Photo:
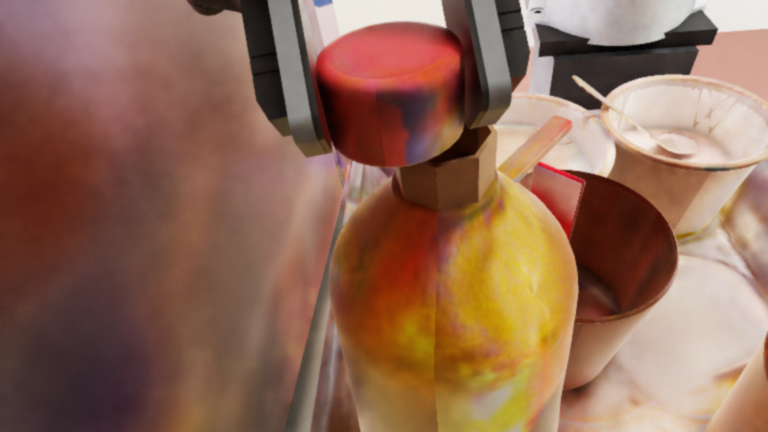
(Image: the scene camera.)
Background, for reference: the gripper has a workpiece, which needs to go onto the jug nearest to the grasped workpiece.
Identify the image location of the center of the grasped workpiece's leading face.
[396, 127]

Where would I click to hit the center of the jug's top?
[441, 132]

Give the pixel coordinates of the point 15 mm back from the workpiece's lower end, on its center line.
[390, 76]

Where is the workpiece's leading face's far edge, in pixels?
[395, 92]

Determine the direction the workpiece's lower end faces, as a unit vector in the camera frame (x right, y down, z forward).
[0.13, 0.69, 0.71]

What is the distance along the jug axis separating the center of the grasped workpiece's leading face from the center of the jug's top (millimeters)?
6

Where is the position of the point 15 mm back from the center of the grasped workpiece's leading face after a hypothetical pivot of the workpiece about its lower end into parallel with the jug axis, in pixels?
[389, 76]

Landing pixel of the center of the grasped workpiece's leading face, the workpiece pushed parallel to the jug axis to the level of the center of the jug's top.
[399, 145]

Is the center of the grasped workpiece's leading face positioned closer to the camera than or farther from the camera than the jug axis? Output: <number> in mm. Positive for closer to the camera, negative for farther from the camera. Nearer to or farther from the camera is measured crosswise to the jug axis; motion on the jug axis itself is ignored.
4

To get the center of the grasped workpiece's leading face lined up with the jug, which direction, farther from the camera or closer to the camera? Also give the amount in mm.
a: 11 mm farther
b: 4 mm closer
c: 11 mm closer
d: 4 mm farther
d

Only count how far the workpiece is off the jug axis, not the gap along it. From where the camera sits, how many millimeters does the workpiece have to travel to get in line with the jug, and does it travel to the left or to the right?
12 mm, to the right

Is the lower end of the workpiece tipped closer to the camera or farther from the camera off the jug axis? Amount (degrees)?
1 degree closer
